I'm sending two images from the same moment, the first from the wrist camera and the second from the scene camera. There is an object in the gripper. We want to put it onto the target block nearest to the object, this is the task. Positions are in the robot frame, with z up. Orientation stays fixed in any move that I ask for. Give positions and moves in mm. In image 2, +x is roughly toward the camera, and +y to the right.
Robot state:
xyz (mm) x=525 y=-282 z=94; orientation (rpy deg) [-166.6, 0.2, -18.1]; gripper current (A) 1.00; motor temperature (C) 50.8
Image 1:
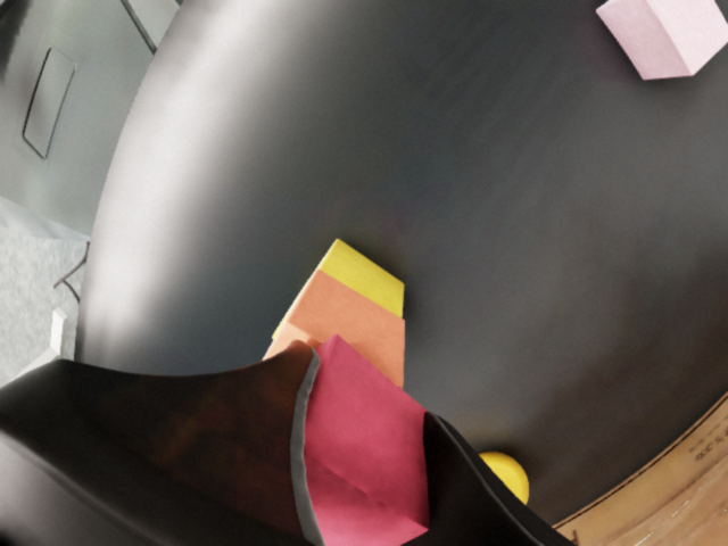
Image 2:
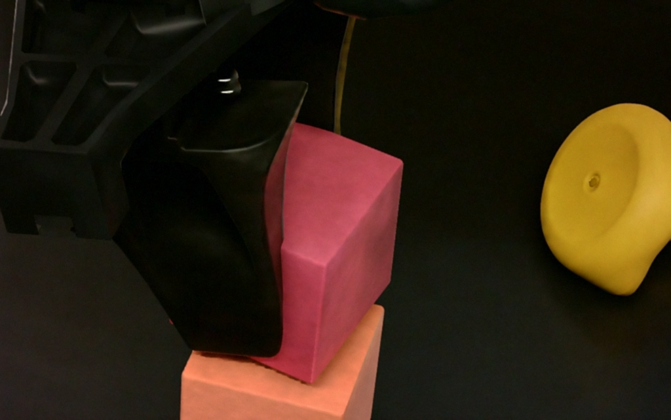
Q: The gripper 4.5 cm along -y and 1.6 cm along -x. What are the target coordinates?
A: x=509 y=-327 z=94
